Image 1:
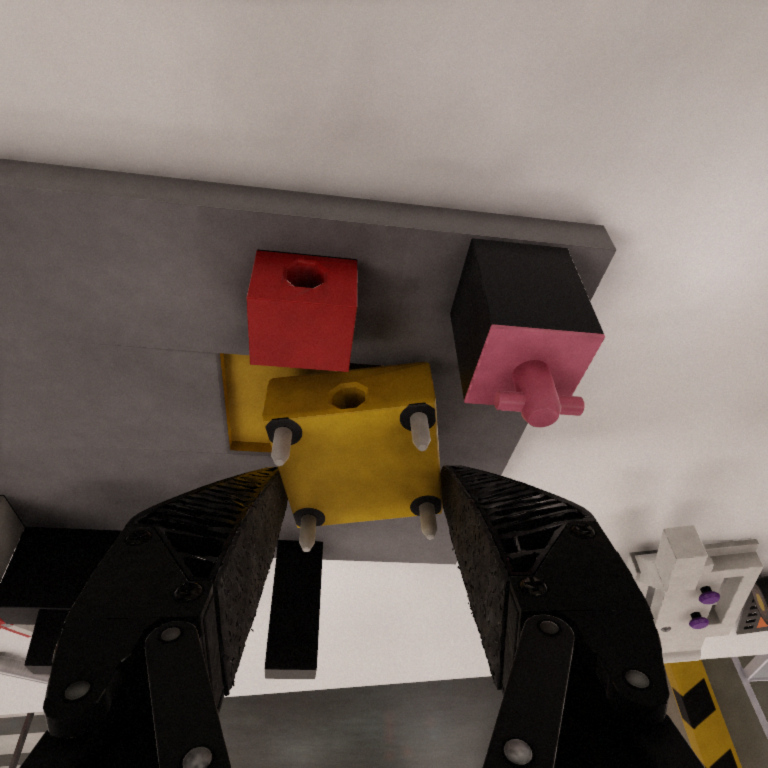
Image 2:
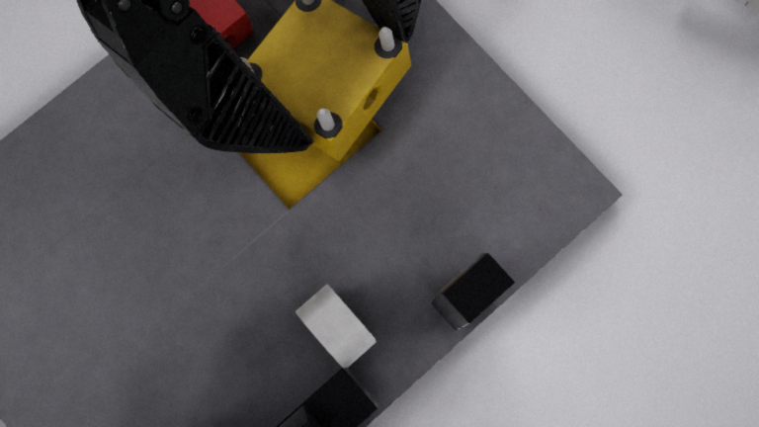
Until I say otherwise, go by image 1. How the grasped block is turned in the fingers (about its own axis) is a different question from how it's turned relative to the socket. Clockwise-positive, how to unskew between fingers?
+7°

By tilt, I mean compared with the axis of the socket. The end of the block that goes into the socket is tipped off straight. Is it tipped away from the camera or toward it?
away

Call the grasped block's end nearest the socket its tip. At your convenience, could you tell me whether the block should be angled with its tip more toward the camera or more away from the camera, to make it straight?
Toward

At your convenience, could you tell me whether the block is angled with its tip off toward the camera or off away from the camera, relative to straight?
Away

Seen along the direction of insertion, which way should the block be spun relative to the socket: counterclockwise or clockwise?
It should be spun clockwise.

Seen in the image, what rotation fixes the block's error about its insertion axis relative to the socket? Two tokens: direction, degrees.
clockwise 13

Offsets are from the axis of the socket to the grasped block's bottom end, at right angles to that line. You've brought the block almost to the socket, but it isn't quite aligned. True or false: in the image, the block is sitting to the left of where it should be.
False

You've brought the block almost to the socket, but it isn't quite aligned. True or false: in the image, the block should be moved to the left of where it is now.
True

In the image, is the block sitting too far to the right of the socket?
Yes
